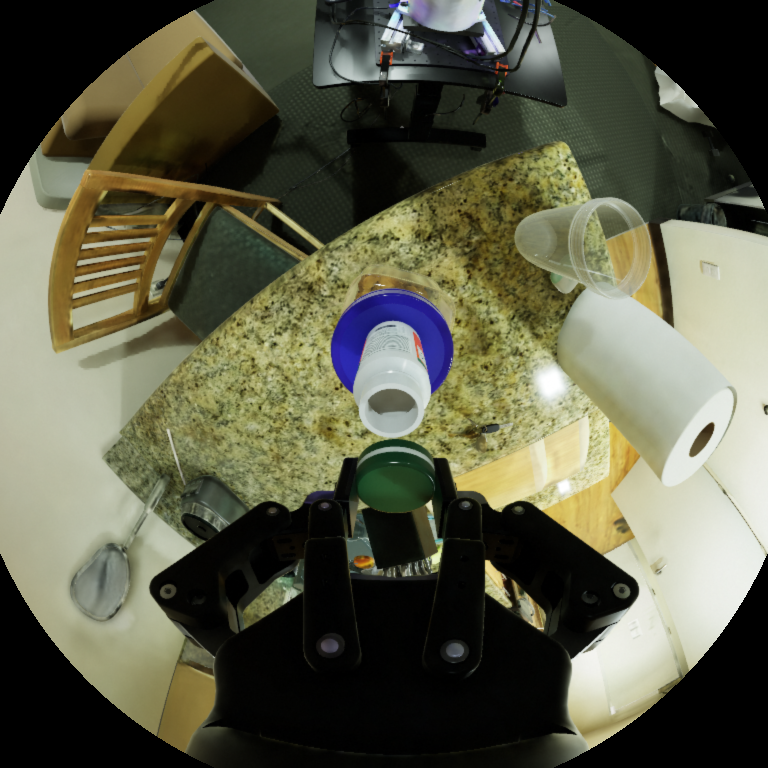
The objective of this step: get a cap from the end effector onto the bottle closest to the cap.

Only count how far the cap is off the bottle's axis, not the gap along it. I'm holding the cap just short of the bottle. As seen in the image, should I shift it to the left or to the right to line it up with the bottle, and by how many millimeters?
To the left, 2.7 mm
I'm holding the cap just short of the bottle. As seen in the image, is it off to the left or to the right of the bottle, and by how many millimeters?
To the right, 2.7 mm
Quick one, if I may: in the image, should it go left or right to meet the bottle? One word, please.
left
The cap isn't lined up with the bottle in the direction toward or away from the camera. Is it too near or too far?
Too far
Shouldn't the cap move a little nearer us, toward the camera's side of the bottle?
Yes
